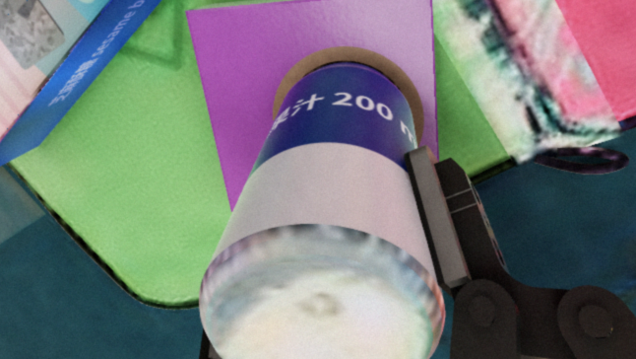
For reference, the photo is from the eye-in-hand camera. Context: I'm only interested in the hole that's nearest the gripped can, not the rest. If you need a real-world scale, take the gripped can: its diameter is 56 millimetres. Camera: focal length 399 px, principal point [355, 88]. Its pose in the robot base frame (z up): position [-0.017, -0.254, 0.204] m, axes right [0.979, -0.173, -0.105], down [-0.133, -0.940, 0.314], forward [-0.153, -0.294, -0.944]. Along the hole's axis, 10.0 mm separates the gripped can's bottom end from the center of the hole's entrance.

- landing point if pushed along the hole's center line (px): [350, 106]
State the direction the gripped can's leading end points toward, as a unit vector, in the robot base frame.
[-0.04, 0.13, -0.99]
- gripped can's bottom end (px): [347, 114]
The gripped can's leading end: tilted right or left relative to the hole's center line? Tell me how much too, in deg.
5° left
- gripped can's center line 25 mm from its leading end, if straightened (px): [339, 138]
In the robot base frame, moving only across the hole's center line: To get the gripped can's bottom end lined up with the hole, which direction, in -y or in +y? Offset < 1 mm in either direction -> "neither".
-y
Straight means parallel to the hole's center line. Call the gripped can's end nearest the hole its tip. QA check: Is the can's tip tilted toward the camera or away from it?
The tip is tilted 6° toward the camera.
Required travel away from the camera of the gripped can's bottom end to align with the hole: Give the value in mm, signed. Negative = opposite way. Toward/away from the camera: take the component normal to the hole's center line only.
7.8
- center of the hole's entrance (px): [347, 121]
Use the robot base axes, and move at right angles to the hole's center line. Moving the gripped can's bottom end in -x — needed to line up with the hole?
yes
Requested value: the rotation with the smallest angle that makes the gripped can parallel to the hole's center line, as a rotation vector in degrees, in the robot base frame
[-8, -2, 0]
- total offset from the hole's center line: 7.9 mm
